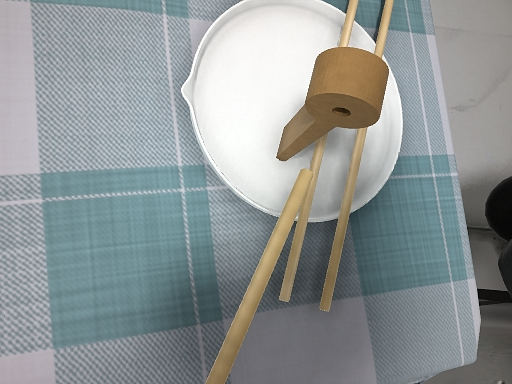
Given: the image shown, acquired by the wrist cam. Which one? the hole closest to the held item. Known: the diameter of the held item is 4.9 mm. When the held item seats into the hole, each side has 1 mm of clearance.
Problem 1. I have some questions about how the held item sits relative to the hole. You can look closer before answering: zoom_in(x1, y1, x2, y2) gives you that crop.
zoom_in(220, 70, 410, 260)
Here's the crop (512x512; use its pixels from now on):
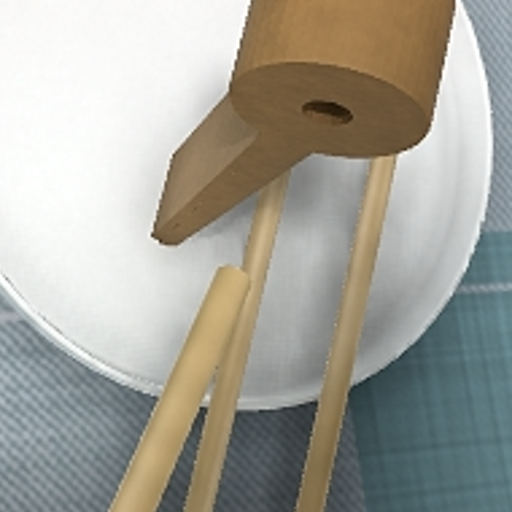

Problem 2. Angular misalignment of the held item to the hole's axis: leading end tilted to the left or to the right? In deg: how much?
Right, 8.1°

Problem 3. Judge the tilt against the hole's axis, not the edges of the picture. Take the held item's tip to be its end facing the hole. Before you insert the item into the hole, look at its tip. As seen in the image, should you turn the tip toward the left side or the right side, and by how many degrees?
The left side, 8.1 degrees

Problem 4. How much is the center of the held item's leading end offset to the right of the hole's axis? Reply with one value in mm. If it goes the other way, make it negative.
-6.9

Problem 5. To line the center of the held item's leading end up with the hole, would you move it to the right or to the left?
Right

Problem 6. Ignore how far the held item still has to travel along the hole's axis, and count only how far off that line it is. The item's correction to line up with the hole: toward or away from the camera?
Away

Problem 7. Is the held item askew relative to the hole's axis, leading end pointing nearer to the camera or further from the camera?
Further

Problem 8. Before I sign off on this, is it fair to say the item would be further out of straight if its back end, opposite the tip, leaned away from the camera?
No

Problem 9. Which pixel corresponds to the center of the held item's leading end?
(235, 275)

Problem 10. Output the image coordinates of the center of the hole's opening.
(327, 113)

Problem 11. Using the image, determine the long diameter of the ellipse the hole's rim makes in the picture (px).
52 px

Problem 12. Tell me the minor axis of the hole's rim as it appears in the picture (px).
23 px

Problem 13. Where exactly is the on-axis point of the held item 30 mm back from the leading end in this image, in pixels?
(148, 474)

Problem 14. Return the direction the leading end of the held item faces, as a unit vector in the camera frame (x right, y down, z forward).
[0.39, -0.80, 0.45]

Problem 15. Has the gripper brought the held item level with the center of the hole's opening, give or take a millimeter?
No

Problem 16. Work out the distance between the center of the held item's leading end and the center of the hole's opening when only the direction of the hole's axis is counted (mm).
26.2 mm

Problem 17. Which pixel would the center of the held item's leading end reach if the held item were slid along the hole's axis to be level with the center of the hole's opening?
(278, 94)
